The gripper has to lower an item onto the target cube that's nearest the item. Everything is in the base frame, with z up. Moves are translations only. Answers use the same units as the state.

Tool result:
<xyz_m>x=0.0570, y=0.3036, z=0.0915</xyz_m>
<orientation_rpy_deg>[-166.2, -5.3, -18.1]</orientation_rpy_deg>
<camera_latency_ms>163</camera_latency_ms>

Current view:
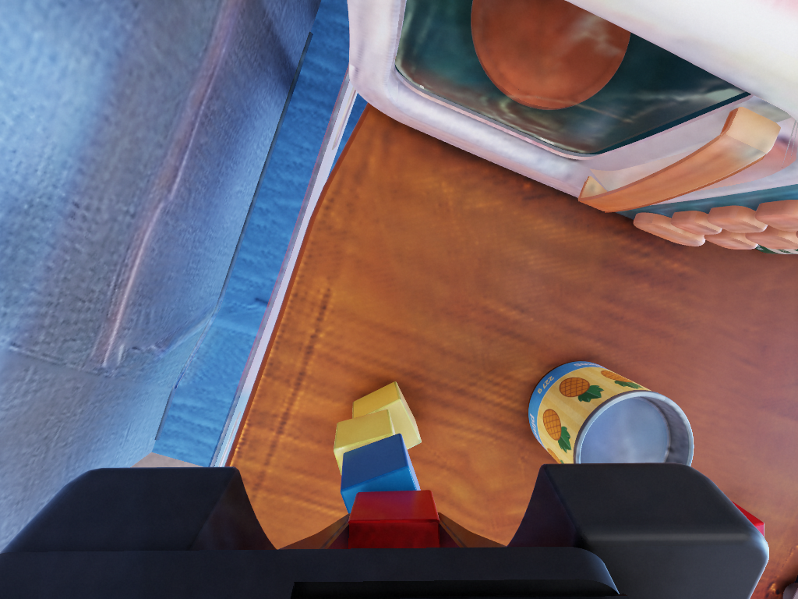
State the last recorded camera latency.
163 ms

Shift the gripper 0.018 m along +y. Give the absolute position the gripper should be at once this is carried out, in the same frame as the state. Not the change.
x=0.0570, y=0.3216, z=0.0915

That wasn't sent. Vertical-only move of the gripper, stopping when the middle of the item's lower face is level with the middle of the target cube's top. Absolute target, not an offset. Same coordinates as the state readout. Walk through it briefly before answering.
Now at x=0.0570, y=0.3036, z=0.0915
Move by x=0.0000, y=0.0000, z=-0.0070
x: 0.0570 + 0.0000 = 0.0570
y: 0.3036 + 0.0000 = 0.3036
z: 0.0915 - 0.0070 = 0.0845
Final answer: x=0.0570, y=0.3036, z=0.0845
